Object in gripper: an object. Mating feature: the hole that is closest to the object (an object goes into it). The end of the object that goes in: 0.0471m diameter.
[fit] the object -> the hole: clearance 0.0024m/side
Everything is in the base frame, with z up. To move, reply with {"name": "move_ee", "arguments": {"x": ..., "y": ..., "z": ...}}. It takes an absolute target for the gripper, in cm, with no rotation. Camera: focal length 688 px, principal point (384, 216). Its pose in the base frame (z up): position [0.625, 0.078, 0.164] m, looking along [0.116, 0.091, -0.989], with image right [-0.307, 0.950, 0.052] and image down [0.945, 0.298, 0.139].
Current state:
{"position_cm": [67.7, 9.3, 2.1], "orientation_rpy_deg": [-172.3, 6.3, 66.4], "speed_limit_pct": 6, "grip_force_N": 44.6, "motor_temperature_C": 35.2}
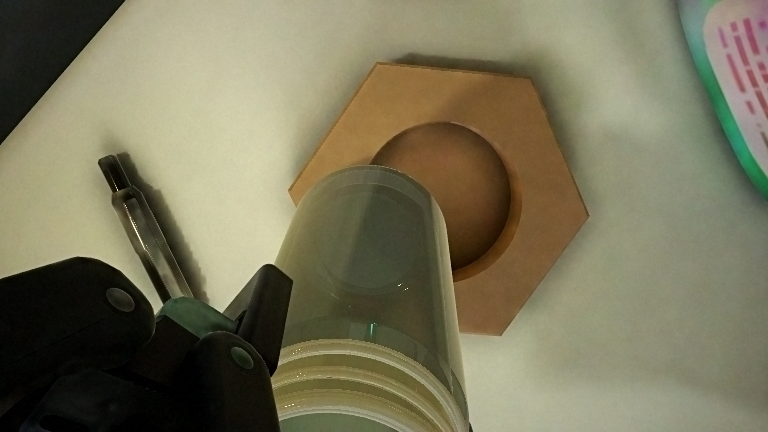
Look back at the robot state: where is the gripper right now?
[67.7, 9.3, 2.1]
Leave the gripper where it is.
{"name": "move_ee", "arguments": {"x": 67.7, "y": 9.3, "z": 2.1}}
